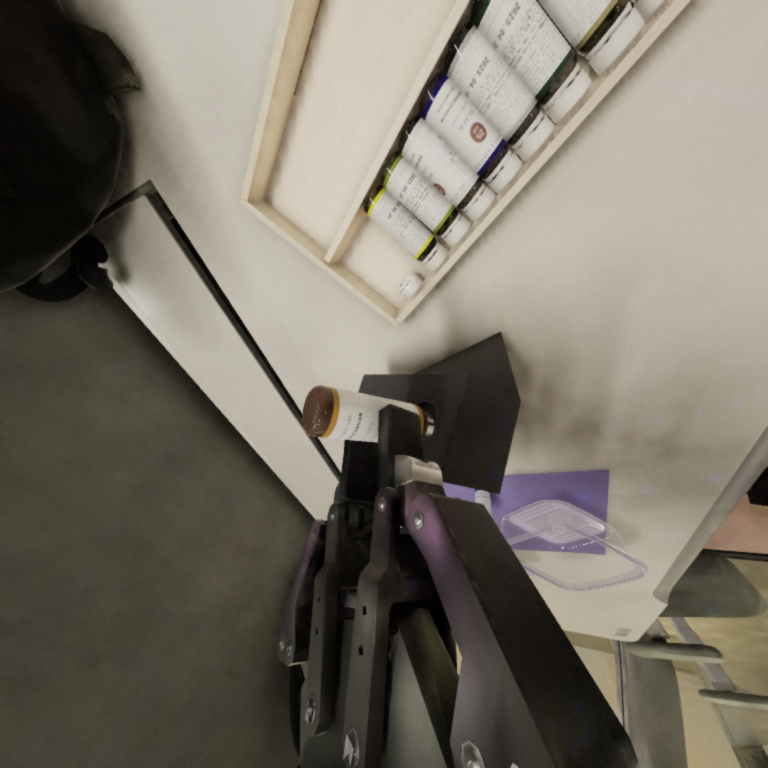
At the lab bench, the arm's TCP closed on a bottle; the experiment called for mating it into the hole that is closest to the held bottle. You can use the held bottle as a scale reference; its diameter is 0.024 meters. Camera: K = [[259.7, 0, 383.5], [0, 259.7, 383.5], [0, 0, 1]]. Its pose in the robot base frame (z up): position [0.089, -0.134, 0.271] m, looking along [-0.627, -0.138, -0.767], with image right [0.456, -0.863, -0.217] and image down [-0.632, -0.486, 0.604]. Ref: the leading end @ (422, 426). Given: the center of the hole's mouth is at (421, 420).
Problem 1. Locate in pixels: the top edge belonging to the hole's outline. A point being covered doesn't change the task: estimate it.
(427, 401)
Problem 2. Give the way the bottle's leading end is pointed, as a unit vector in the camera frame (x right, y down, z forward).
[0.79, 0.20, 0.58]
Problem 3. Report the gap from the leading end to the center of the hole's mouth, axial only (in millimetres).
11.9 mm
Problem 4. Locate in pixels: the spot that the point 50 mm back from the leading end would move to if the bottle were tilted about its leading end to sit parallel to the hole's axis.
(352, 401)
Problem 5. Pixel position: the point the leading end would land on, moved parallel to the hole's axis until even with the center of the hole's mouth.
(436, 430)
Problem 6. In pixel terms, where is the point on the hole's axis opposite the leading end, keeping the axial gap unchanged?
(408, 415)
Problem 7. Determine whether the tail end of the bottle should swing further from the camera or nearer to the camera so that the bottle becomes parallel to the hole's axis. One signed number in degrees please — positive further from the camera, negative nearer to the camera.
5.2
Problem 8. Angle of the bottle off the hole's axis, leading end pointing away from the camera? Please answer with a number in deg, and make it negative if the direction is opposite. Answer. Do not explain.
5.2
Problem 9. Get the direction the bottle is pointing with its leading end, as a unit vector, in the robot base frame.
[-0.12, -0.86, -0.49]
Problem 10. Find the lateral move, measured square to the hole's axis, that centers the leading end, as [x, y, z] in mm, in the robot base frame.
[-9.8, 6.5, -12.8]
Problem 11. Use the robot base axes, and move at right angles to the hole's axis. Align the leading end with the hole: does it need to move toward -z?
Yes
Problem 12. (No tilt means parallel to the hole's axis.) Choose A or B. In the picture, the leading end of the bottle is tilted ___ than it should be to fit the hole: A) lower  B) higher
B
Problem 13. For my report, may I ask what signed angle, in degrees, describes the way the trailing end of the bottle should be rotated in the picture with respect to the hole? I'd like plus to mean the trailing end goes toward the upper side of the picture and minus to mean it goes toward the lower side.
+7.4°
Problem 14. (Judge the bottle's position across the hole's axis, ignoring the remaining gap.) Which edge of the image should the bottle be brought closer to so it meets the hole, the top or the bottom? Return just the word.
top
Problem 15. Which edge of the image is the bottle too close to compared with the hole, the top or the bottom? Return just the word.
bottom
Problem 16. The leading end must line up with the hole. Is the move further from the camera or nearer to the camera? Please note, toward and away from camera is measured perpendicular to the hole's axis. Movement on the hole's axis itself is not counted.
Further
